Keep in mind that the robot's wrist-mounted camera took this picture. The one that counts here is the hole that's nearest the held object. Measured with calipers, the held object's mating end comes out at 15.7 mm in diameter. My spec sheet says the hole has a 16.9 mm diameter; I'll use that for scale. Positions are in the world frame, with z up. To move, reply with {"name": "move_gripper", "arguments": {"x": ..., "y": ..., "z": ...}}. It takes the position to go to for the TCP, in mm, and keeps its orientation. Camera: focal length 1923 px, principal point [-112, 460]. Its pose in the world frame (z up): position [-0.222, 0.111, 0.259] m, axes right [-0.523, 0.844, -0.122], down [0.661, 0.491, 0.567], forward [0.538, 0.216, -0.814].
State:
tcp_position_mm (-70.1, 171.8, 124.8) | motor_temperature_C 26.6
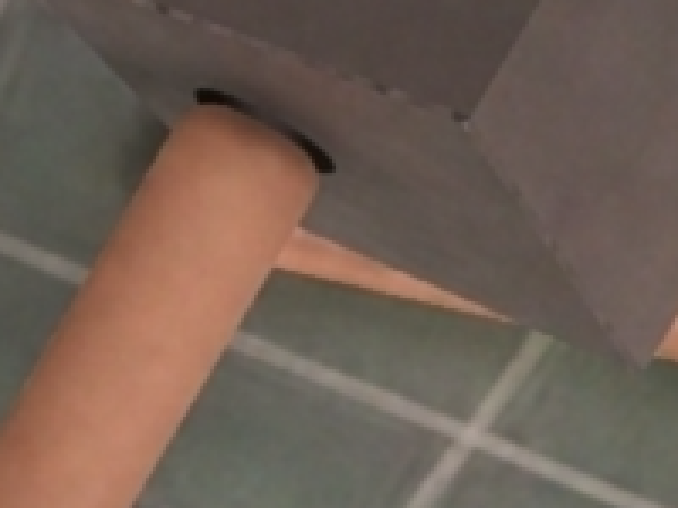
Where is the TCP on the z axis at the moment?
124.8
